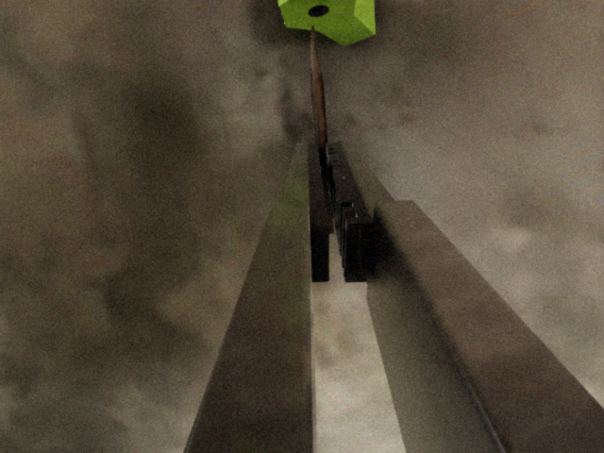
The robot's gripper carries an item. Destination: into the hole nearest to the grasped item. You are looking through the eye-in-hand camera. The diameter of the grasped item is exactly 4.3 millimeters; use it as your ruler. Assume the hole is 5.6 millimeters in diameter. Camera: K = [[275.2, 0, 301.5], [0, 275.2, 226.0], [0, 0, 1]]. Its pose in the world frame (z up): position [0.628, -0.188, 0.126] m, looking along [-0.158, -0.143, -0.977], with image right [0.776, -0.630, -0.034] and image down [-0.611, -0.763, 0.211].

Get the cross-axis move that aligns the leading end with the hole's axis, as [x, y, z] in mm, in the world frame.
[1.9, -1.3, -1.9]
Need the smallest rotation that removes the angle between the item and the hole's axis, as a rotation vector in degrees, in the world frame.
[0, 0, 1]
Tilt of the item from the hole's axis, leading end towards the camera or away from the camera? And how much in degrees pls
Away, 1°
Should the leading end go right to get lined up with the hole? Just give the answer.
Yes
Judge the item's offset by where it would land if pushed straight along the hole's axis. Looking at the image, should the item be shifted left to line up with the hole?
No
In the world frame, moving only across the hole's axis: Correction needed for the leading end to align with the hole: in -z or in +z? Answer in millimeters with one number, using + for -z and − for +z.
1.9
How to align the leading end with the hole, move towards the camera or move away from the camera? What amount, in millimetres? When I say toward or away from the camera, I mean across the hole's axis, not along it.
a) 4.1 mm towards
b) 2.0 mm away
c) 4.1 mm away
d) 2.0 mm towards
b
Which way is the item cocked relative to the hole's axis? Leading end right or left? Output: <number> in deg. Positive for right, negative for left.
1
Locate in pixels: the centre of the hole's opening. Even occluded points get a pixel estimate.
(318, 11)
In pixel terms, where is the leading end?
(312, 26)
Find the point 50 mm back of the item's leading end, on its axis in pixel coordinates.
(324, 190)
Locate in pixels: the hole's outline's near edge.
(318, 6)
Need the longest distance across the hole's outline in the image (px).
18 px
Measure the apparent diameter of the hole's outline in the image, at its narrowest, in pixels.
10 px
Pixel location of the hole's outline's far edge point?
(318, 16)
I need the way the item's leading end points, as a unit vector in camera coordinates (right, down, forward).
[-0.09, -0.98, -0.20]
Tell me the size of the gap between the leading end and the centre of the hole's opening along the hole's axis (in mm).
4.7 mm
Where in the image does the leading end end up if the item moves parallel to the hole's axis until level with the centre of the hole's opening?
(311, 8)
